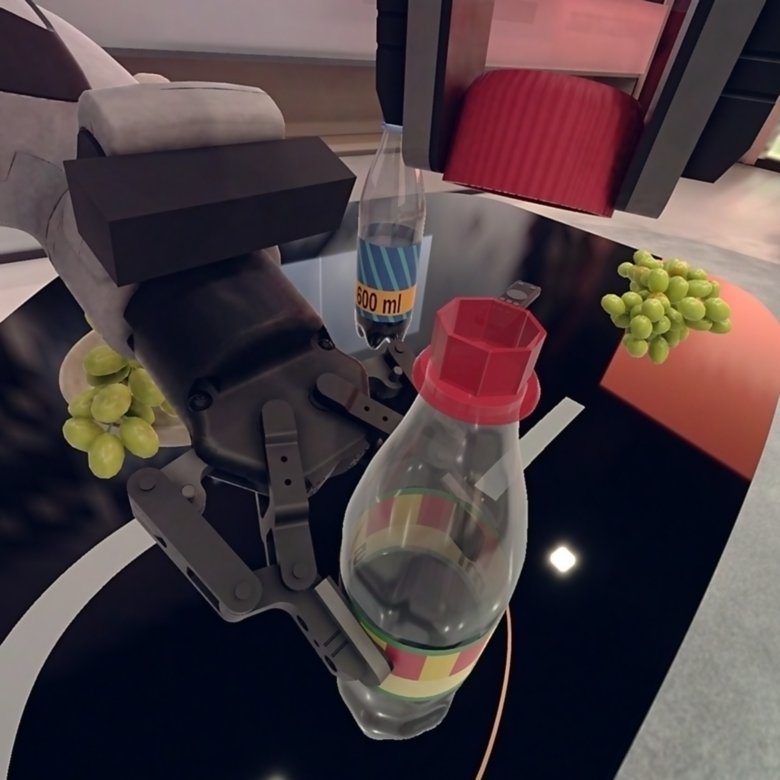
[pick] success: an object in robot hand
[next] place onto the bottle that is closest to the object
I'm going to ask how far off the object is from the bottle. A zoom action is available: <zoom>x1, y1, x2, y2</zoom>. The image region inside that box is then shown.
<zoom>110, 60, 590, 540</zoom>
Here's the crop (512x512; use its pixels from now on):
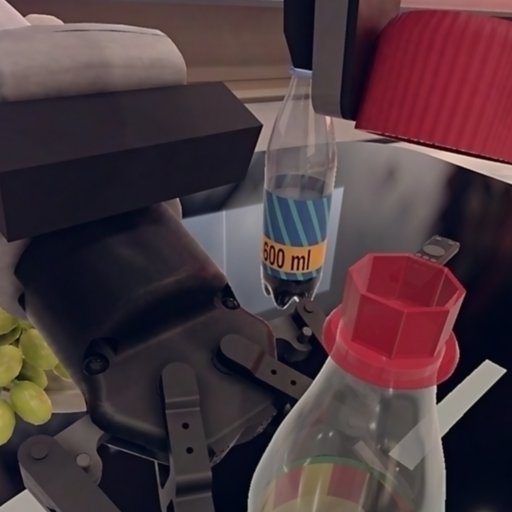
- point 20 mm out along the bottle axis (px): [430, 187]
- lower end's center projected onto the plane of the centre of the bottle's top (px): [403, 290]
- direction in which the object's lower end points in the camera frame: [-0.20, 0.89, 0.41]
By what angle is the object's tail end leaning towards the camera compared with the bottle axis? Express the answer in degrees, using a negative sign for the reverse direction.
-16
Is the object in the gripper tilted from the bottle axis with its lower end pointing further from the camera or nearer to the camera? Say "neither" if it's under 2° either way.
nearer
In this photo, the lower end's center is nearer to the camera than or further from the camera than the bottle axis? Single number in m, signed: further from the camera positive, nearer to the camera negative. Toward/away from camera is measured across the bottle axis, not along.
-0.005
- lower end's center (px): [441, 148]
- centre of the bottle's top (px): [406, 279]
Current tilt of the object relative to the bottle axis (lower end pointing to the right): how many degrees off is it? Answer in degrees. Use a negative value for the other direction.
-2
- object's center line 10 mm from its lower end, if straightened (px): [459, 82]
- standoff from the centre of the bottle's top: 0.028 m
